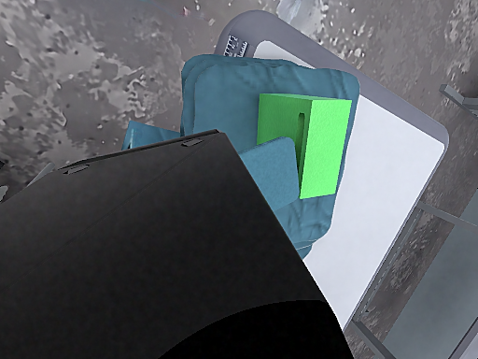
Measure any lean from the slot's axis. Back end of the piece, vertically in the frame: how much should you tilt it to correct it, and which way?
14°, up

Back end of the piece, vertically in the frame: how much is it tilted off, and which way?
14°, down

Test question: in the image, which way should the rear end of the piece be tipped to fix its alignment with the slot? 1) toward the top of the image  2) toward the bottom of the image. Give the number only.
1

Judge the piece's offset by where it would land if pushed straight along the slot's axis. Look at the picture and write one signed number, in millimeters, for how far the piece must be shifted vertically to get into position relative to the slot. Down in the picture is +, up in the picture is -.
-16 mm

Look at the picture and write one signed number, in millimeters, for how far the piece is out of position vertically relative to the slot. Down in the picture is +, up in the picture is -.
+16 mm

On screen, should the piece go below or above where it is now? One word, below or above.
above

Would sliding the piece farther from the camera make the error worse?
No

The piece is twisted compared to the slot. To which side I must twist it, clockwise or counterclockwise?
Clockwise

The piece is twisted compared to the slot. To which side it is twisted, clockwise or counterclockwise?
Counterclockwise

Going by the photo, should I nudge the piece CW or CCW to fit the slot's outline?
Nudge it 3° CW.

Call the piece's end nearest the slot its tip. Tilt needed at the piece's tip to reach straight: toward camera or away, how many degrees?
Toward, 4°
